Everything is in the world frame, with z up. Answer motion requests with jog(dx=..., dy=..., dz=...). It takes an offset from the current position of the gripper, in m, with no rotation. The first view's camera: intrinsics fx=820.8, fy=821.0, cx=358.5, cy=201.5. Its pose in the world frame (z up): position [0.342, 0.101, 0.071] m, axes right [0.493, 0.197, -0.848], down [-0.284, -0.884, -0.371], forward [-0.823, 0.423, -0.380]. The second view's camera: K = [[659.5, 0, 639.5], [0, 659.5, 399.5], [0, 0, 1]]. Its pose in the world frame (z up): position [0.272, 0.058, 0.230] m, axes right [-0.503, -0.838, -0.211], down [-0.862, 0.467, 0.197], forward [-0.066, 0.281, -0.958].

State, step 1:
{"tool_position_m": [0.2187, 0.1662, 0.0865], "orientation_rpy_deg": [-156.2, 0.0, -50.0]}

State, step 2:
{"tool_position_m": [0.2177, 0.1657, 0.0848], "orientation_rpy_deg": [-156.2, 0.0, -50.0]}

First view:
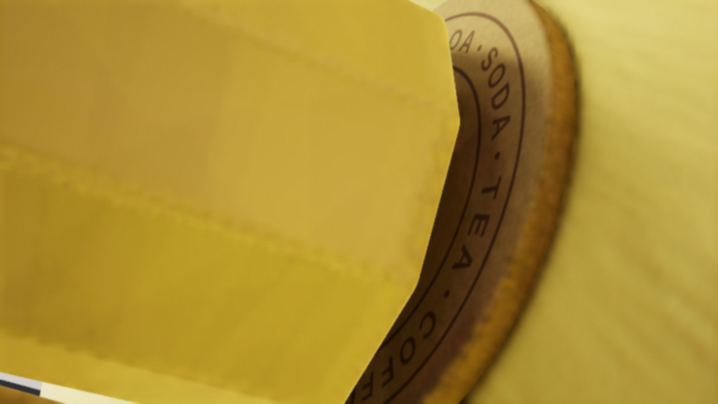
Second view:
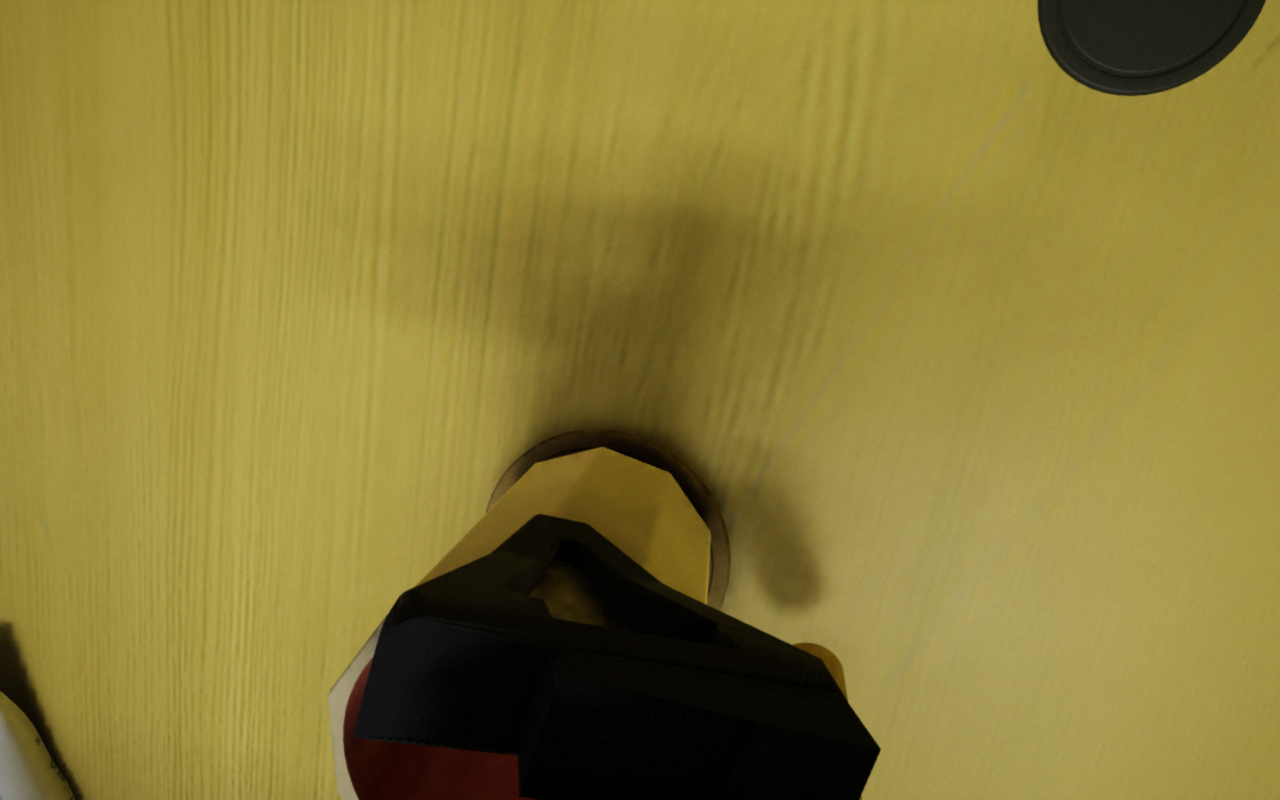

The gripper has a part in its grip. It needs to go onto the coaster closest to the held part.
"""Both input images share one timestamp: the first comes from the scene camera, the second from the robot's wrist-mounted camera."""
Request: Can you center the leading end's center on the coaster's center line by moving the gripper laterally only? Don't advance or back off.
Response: jog(dx=-0.0035, dy=0.0055, dz=0.0000)

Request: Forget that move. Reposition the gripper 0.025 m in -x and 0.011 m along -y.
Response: jog(dx=-0.0250, dy=-0.0110, dz=0.0000)
